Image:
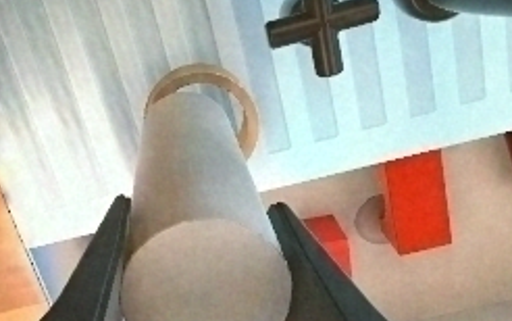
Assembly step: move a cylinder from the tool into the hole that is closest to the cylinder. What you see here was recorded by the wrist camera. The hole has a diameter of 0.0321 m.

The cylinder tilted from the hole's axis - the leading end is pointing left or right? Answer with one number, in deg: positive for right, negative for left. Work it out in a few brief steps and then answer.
Leading end at (185, 135)
50 mm back along its center line: (194, 200)
If it were straight, that would be at (190, 203)
The difference has a component of 3.4 px right
At about 4.23 px/mm, that's 3.4 / 4.23 = 0.8 mm
Its back end leans asin(0.8 / 50) = 1° that way, so its leading end points left
So: -1

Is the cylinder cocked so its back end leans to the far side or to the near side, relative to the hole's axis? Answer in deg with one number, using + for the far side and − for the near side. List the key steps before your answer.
If it were straight, the cylinder would be seen about 19° from end-on
It's seen about 18° from end-on
Its back end leans 19 - 18 = 1° to the near side, so its leading end points to the far side
So: -1

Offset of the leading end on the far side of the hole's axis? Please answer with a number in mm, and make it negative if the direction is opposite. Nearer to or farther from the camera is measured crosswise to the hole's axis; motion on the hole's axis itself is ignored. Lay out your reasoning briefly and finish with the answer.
Leading end at (185, 135), hole at (201, 129)
Gap along the axis ≈ 10.5 mm
Pushed straight in, it lands at (185, 125)
Its miss has a component of 6.3 px to the near side
Scale that way ≈ 2.76 px/mm
Offset = 6.3 / 2.76 = 2.3 mm
So: -2.3

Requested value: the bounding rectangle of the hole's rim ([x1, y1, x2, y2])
[154, 83, 248, 172]

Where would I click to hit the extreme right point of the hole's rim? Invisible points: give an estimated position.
(248, 123)

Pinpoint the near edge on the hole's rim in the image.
(196, 83)

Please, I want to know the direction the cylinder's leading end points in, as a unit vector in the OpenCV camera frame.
[-0.01, -0.32, 0.95]

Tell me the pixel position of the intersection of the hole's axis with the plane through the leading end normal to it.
(202, 139)
